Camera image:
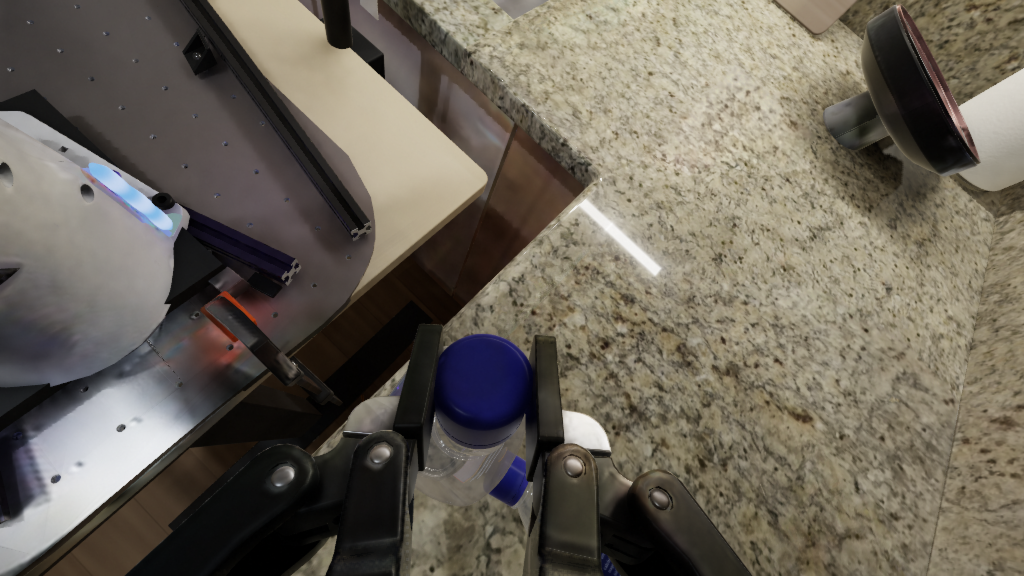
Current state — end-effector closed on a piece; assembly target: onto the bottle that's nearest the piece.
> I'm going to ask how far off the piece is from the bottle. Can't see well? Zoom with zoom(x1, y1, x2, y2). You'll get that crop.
zoom(340, 300, 530, 490)
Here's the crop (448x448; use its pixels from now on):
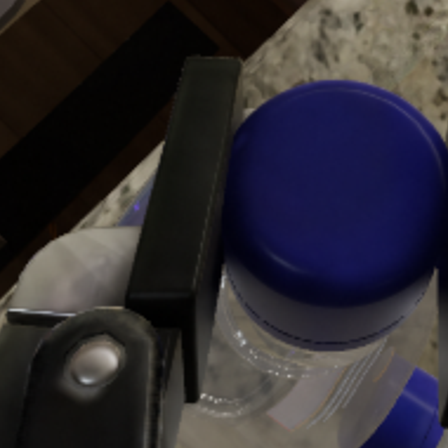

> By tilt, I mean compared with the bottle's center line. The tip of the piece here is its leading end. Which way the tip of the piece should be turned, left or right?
It should be turned to the left.

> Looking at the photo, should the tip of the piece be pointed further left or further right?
It should be pointed further left.

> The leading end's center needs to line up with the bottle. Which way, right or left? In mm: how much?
Right, 1.0 mm

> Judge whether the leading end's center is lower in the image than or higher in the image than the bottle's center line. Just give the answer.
Higher

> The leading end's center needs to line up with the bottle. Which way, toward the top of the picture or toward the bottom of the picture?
Down

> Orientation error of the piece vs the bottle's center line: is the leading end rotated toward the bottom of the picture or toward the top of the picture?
Down

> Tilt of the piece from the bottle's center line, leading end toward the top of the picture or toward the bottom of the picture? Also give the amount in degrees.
Down, 17°

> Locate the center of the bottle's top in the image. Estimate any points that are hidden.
[326, 276]

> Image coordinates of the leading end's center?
[330, 242]

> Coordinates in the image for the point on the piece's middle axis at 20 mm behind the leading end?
[339, 181]

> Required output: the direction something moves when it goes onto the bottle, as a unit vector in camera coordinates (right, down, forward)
[-0.26, 0.33, 0.91]

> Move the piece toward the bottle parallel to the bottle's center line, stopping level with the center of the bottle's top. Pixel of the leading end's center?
[320, 246]

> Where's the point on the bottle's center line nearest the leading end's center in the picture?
[336, 274]

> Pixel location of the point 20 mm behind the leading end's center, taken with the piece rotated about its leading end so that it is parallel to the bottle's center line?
[360, 231]
